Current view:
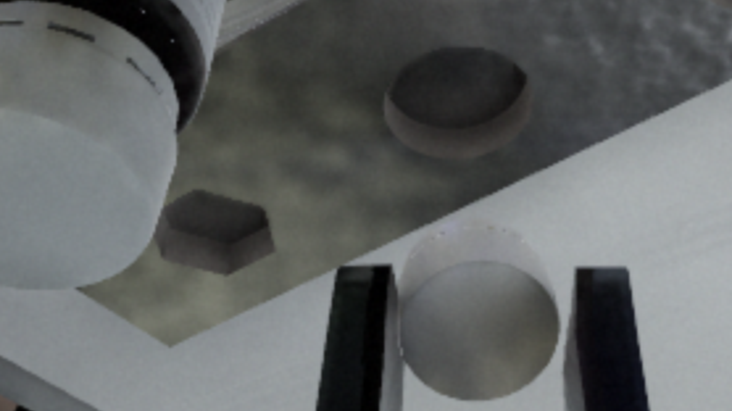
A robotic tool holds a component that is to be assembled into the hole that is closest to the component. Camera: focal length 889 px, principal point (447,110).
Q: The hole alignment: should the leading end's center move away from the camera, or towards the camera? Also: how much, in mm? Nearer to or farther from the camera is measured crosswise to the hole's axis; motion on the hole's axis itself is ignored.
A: 2.2 mm towards
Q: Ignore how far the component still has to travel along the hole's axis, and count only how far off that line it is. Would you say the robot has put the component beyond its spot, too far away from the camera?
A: Yes
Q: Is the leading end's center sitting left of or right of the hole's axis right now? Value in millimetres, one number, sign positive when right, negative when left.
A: -0.6
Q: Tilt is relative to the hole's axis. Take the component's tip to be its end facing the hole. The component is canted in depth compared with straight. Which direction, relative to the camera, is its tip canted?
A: Away from the camera
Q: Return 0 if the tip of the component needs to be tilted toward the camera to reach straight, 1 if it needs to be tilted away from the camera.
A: 0
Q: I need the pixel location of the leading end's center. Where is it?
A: (472,282)
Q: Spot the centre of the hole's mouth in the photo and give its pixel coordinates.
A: (458,105)
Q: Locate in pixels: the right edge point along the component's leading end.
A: (543,275)
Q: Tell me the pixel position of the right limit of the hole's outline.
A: (533,98)
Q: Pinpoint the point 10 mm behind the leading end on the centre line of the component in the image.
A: (477,319)
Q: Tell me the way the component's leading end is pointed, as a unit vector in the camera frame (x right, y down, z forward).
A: [-0.04, -0.30, 0.95]
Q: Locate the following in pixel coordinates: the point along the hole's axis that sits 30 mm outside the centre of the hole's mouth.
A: (472,240)
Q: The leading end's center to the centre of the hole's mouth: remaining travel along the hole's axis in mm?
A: 36.1 mm
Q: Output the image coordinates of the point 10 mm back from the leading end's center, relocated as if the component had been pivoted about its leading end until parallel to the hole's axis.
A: (477,342)
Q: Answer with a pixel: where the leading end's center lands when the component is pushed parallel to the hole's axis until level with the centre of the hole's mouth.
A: (456,115)
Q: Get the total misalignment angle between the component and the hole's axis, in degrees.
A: 24
